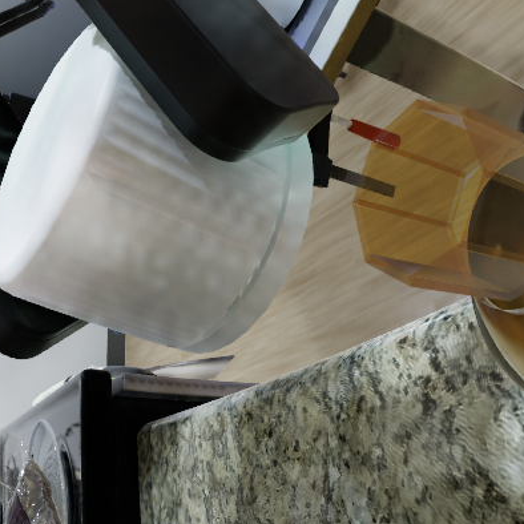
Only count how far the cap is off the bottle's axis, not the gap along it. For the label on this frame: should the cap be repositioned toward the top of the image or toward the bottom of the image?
Top
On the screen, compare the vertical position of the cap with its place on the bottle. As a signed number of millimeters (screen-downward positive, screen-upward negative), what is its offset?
+11 mm
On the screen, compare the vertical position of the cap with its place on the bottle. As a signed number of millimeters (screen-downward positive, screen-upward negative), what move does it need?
-11 mm
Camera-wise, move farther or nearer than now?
Nearer
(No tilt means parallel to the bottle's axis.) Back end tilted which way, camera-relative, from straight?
Toward the camera.
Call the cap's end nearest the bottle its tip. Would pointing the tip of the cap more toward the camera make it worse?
No
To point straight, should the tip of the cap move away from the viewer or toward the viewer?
toward
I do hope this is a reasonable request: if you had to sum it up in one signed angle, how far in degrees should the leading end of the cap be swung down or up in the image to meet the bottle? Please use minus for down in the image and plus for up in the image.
+9°
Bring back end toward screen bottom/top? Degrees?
Toward screen bottom, 9°
